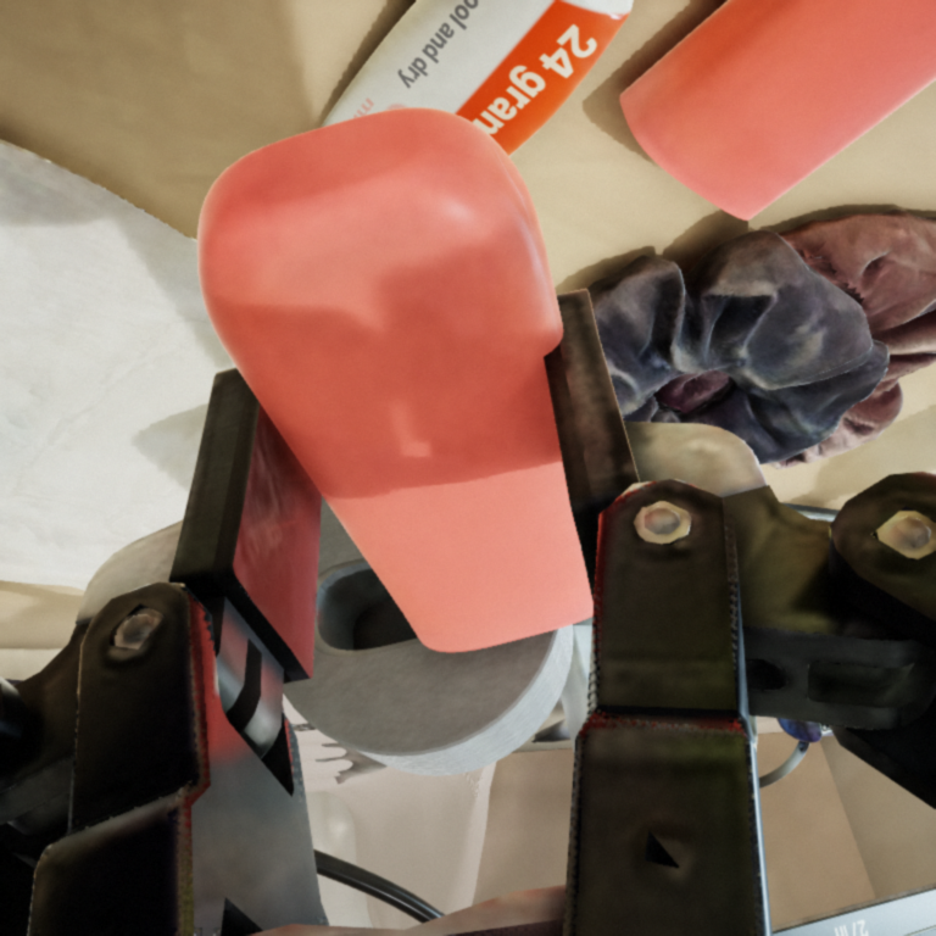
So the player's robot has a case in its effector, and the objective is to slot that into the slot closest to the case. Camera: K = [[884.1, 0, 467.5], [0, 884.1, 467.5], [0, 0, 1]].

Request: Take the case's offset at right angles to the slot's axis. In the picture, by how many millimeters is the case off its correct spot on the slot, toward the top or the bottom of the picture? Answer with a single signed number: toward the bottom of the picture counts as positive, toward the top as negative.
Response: +7.1 mm

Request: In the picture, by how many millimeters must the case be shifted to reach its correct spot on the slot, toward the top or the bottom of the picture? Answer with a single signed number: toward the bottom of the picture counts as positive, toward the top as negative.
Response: -7.1 mm

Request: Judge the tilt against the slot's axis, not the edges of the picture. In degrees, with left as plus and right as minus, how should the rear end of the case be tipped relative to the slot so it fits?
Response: -2°

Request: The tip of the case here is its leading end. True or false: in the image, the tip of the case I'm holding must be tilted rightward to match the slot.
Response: False

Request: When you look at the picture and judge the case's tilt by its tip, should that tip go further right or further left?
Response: The tip should go further left.

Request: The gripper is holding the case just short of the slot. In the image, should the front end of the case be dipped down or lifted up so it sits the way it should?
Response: up

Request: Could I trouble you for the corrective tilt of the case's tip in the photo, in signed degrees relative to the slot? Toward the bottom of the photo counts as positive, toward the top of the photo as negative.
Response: -5°

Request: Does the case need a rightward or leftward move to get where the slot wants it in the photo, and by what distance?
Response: Leftward, 26.9 mm
